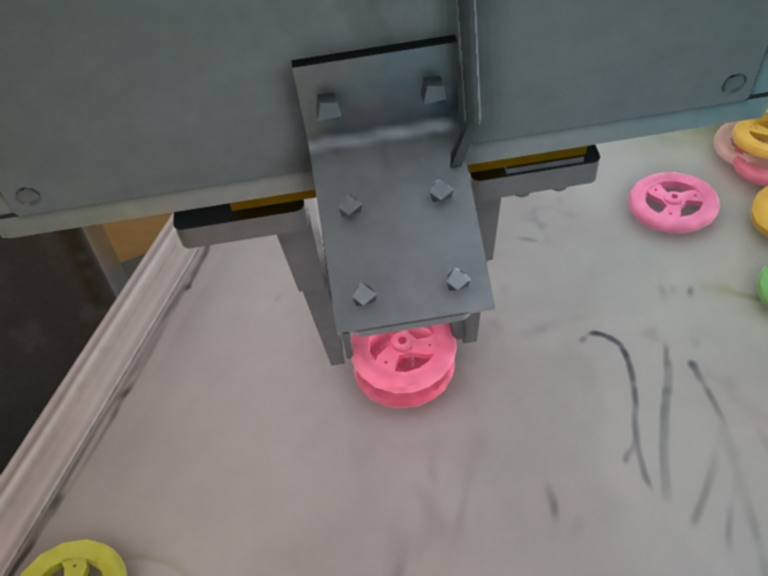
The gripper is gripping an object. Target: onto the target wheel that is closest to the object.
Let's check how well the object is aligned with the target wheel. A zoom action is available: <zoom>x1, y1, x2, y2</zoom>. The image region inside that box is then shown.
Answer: <zoom>330, 290, 510, 470</zoom>
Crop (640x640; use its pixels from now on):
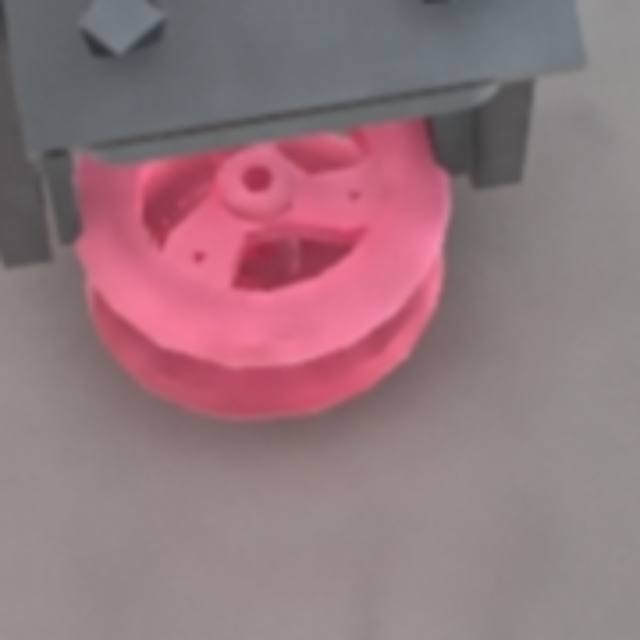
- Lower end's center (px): (261, 213)
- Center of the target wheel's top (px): (260, 250)
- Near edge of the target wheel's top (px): (280, 389)
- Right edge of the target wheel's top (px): (434, 225)
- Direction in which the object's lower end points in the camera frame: [0.08, 0.60, 0.79]
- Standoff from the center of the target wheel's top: 10.7 mm
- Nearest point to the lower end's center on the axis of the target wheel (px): (249, 167)
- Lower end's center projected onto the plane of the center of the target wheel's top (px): (272, 295)
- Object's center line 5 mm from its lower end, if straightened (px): (255, 172)
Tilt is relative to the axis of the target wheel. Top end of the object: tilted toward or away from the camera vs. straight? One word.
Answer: toward
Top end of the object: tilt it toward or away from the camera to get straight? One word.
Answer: away
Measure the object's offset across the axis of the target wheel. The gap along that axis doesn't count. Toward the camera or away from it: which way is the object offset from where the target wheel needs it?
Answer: Toward
